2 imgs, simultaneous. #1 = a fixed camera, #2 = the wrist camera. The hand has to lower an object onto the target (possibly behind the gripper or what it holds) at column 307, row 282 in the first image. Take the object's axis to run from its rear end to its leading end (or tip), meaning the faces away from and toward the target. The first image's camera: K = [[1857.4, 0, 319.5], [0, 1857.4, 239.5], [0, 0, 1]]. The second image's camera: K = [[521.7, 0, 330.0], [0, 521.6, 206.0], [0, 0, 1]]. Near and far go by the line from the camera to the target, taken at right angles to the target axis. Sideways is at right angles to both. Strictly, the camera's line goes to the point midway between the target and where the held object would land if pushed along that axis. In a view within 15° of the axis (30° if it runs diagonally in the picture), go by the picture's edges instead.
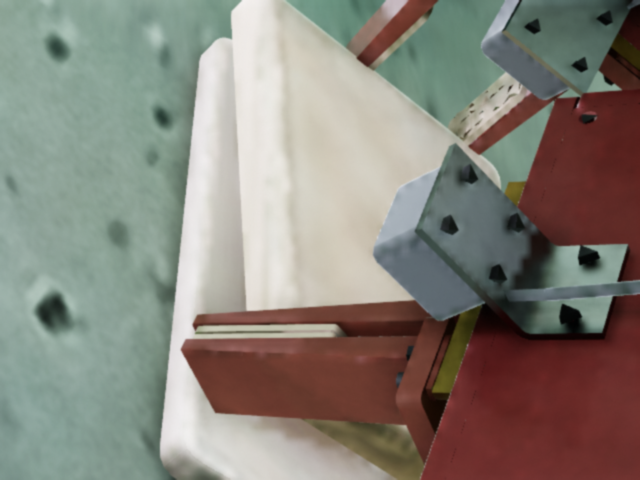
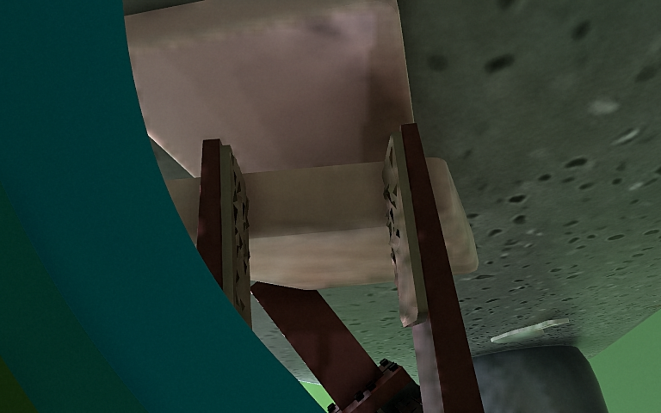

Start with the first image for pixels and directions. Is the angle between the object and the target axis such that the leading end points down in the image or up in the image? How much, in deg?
Up, 1 deg
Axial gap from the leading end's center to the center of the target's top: 1.61 cm
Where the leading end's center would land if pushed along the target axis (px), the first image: [319, 289]
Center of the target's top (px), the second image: [314, 182]
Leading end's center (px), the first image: [355, 259]
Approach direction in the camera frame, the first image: [-0.63, 0.54, 0.57]

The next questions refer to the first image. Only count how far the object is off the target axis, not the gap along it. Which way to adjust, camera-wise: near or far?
Near.

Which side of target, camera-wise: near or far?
Far.

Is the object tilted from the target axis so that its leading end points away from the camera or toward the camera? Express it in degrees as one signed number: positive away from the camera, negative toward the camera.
+8
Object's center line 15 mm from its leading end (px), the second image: [336, 264]
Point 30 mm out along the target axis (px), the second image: [324, 261]
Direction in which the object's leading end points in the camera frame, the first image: [-0.57, 0.47, 0.68]
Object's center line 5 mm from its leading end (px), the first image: [365, 251]
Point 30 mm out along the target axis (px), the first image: [375, 224]
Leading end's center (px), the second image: [332, 221]
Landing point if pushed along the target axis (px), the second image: [326, 180]

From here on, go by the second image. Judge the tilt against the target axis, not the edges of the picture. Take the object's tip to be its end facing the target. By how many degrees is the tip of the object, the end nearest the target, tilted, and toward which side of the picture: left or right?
2° to the right

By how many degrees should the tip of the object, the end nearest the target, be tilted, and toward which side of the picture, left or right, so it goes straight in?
2° to the left
